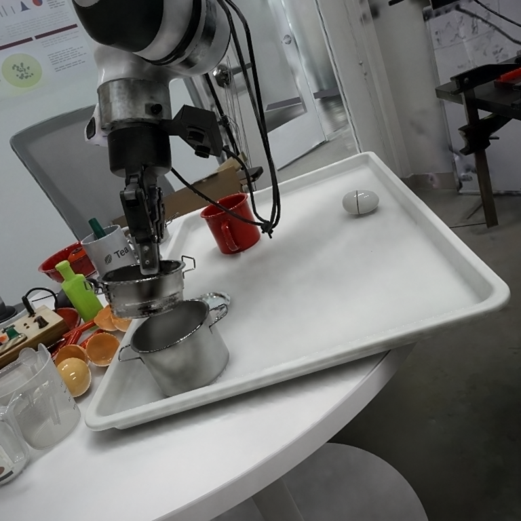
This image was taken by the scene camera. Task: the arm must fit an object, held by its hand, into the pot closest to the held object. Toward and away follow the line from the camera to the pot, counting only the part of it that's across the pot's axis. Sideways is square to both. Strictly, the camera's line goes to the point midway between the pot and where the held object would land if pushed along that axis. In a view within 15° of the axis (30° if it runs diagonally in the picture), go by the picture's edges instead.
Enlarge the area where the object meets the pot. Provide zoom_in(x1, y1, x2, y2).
zoom_in(90, 210, 250, 370)
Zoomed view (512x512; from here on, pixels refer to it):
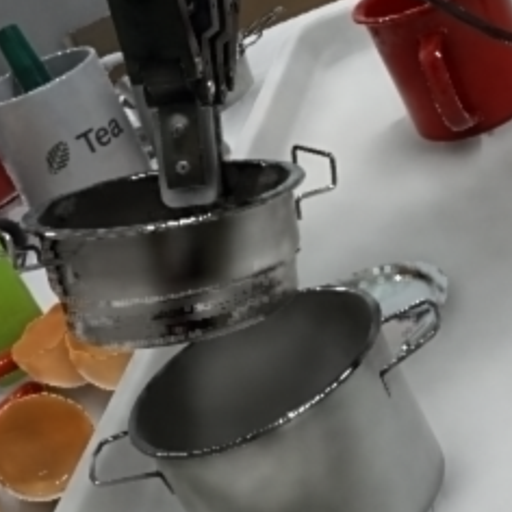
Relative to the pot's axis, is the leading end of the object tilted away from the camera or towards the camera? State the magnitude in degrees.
towards, 6°
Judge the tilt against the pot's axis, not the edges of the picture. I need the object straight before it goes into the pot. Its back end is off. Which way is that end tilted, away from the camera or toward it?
Away from the camera.
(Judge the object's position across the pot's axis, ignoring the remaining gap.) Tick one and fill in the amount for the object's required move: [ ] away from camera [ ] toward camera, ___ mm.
Toward camera, 31.8 mm
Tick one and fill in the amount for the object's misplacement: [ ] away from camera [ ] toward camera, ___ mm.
Away from camera, 31.8 mm
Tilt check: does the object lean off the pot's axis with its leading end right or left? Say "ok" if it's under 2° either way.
left
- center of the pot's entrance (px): (254, 365)
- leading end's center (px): (186, 312)
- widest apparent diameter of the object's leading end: 228 px
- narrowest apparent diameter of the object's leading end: 61 px
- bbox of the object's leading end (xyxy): [72, 277, 296, 352]
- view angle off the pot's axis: 65°
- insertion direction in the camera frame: [0.36, 0.85, 0.39]
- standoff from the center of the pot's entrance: 16.8 mm
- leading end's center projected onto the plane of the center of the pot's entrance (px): (207, 349)
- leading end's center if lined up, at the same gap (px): (233, 326)
